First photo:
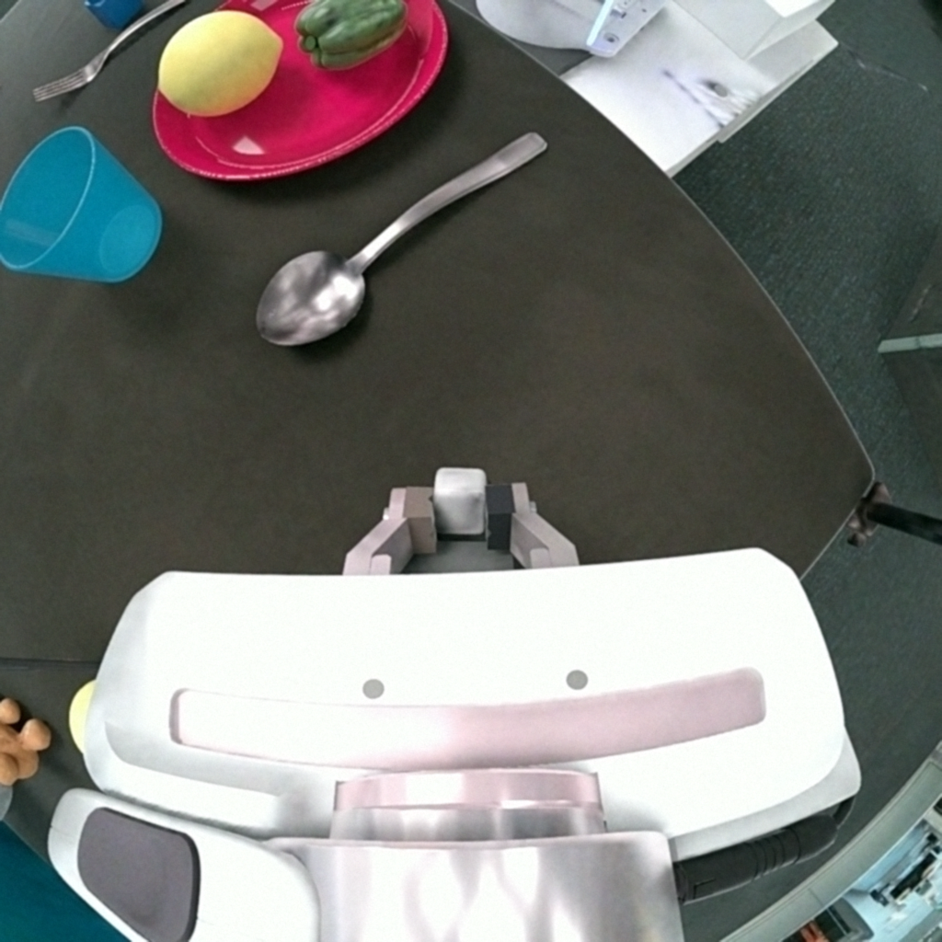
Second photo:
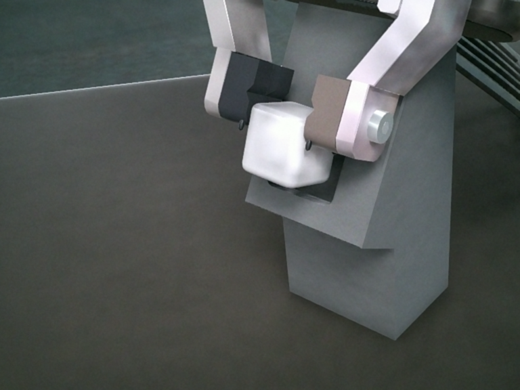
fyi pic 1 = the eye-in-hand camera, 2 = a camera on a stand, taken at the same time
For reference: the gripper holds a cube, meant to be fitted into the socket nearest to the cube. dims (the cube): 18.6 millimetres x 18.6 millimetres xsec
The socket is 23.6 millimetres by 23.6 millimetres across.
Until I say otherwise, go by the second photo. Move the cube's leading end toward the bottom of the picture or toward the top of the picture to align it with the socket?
down
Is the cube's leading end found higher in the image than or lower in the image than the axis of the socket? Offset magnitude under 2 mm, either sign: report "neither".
higher
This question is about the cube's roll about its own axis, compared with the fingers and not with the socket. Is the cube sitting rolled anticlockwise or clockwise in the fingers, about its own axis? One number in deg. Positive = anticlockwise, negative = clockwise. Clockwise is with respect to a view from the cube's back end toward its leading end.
-1
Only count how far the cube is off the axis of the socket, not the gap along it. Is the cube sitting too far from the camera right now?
No
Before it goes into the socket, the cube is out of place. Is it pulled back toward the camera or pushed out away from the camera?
Pulled back
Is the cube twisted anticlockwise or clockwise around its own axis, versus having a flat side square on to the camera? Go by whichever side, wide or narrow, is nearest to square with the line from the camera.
clockwise
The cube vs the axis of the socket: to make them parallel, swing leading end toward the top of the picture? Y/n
no
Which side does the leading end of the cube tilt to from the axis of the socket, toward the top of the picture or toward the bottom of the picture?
up
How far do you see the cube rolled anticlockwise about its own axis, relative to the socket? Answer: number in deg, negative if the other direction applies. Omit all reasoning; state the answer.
-2
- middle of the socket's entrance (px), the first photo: [464, 519]
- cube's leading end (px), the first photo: [459, 521]
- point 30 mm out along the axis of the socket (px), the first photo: [467, 458]
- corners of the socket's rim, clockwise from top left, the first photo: [434, 498], [492, 499], [496, 542], [432, 541]
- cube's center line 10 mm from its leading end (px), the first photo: [460, 499]
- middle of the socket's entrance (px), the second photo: [308, 155]
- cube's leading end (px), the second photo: [311, 141]
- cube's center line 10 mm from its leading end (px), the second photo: [289, 143]
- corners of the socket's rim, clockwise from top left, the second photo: [286, 104], [354, 124], [330, 208], [265, 183]
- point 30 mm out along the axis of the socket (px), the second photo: [241, 144]
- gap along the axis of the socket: 3 mm
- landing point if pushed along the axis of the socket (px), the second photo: [317, 142]
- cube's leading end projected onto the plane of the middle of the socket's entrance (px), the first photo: [459, 527]
